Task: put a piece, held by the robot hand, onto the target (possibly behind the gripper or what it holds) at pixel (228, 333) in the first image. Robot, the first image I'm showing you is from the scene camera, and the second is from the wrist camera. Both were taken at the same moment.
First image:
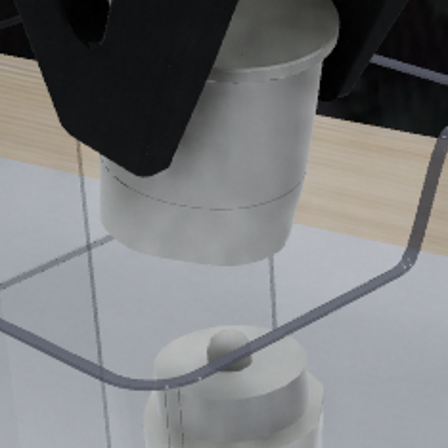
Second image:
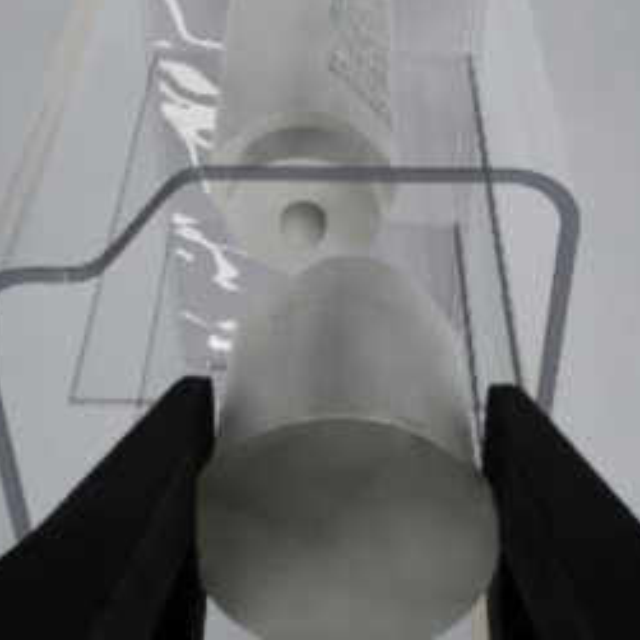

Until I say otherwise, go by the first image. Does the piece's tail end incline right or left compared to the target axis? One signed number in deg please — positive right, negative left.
8
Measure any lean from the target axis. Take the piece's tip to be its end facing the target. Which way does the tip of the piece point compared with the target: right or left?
Left
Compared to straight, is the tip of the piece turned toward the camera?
No
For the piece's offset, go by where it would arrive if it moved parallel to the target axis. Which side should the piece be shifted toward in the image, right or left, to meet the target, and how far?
Right, 2.5 mm
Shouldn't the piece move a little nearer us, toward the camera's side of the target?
No
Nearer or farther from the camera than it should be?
nearer
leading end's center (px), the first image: (198, 208)
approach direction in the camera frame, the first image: [0.06, 0.87, 0.48]
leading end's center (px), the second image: (345, 354)
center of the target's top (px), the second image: (301, 240)
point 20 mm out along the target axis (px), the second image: (294, 371)
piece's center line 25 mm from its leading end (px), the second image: (342, 533)
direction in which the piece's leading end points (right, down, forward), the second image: [0.04, -0.36, 0.93]
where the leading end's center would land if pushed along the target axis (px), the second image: (346, 226)
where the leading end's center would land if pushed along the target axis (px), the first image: (209, 355)
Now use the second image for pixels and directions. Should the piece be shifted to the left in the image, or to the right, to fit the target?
It should be shifted to the left.
